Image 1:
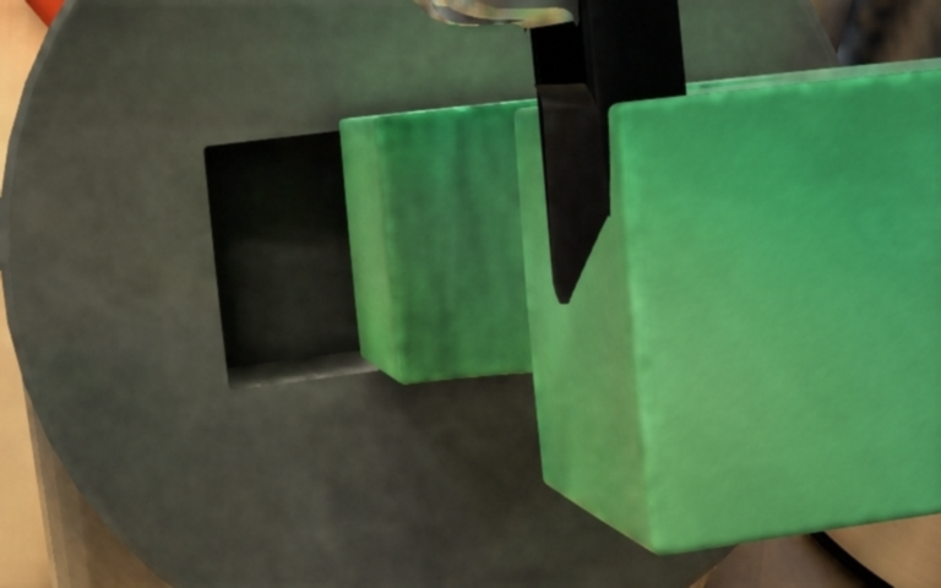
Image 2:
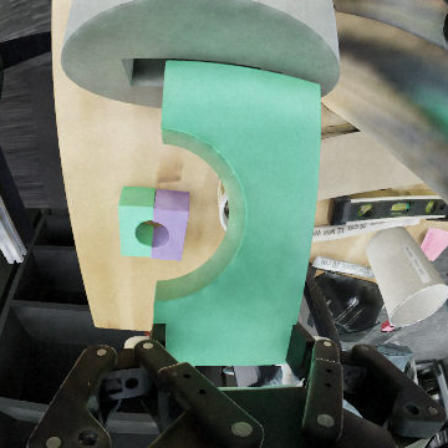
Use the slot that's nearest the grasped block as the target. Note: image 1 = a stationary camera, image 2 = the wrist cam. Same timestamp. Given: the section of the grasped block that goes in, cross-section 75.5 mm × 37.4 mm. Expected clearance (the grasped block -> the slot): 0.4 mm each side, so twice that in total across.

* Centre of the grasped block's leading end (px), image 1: [581, 212]
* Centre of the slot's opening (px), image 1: [456, 238]
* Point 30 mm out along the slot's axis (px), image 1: [501, 251]
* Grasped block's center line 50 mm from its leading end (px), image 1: [681, 226]
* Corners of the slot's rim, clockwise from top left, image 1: [199, 144], [675, 92], [697, 327], [229, 390]
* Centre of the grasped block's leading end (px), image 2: [238, 81]
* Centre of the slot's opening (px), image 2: [199, 75]
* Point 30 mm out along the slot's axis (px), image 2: [197, 126]
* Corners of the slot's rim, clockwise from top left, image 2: [120, 58], [283, 72], [260, 95], [131, 86]
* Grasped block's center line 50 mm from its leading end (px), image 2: [234, 169]
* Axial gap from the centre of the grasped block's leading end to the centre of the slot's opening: 2 mm
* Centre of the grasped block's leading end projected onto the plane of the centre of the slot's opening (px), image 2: [238, 78]
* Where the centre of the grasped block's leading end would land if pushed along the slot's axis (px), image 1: [578, 212]
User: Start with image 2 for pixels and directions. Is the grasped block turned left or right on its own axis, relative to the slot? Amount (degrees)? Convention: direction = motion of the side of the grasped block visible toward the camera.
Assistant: 0°
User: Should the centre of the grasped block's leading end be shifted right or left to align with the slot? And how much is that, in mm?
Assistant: Left, 20 mm
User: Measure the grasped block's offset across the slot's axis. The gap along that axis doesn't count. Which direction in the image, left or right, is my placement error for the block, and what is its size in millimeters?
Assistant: Right, 20 mm
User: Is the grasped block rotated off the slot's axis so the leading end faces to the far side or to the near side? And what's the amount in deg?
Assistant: Far side, 1°
